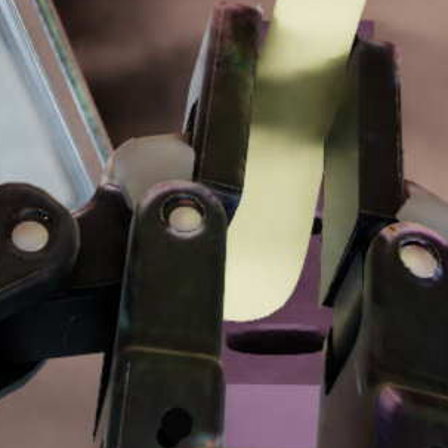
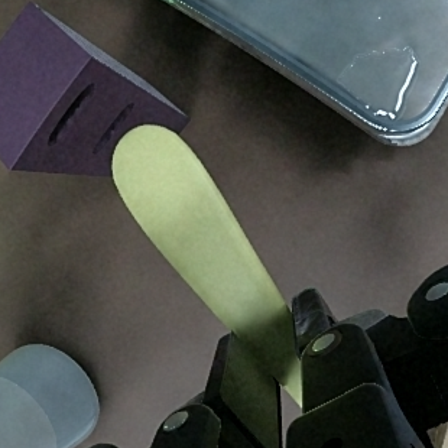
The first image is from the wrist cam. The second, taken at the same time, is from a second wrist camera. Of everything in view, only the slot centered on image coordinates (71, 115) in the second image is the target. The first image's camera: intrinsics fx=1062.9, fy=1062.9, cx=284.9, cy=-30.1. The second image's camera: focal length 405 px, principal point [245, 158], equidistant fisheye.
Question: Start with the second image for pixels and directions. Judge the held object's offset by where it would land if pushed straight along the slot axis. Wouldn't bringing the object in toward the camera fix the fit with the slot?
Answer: No

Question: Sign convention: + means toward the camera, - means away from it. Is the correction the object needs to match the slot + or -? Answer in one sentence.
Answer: The correction is -.

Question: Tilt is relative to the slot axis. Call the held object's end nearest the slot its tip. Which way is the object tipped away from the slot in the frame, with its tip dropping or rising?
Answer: rising

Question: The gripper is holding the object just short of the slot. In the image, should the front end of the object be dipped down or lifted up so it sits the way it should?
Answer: down

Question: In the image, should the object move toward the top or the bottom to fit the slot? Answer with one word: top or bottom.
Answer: bottom

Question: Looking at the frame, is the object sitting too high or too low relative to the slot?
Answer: Too high

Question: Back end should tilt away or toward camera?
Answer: toward

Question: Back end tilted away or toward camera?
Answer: away

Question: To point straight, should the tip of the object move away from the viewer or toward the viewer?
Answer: away
